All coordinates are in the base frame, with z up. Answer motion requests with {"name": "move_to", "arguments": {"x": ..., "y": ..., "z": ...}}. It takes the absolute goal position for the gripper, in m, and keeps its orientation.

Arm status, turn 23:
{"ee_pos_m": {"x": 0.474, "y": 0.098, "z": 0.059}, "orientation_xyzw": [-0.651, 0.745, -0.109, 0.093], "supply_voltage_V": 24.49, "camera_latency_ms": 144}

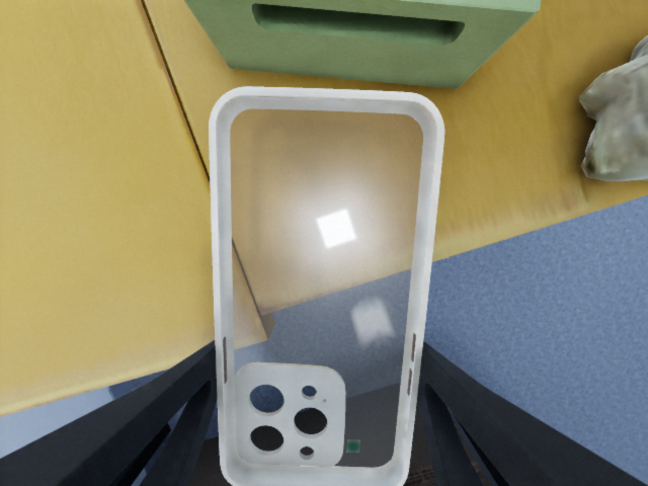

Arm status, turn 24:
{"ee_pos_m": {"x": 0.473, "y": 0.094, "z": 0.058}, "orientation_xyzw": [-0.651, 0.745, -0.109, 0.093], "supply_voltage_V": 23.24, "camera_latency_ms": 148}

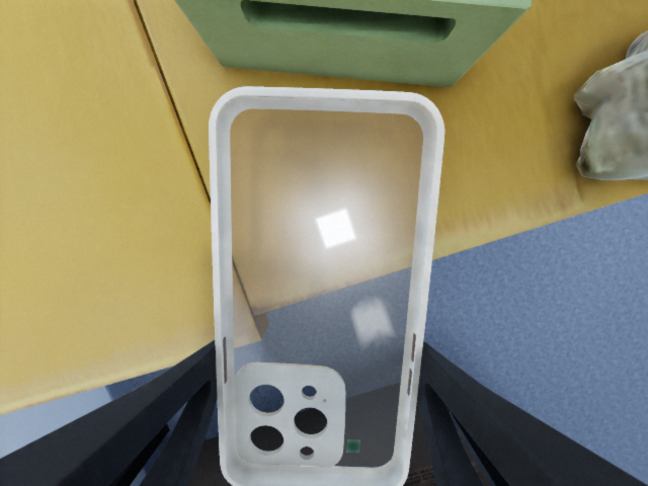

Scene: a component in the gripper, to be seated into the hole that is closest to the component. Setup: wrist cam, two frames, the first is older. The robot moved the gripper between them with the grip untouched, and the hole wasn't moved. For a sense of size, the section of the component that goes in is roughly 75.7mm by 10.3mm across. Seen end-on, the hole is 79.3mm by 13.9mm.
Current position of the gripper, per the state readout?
{"x": 0.473, "y": 0.094, "z": 0.058}
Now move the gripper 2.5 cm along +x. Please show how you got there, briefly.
Now at {"x": 0.473, "y": 0.094, "z": 0.058}
Move by {"x": 0.025, "y": 0.000, "z": 0.000}
x: 0.473 + 0.025 = 0.498
y: 0.094 + 0.000 = 0.094
z: 0.058 + 0.000 = 0.058
So: {"name": "move_to", "arguments": {"x": 0.498, "y": 0.094, "z": 0.058}}
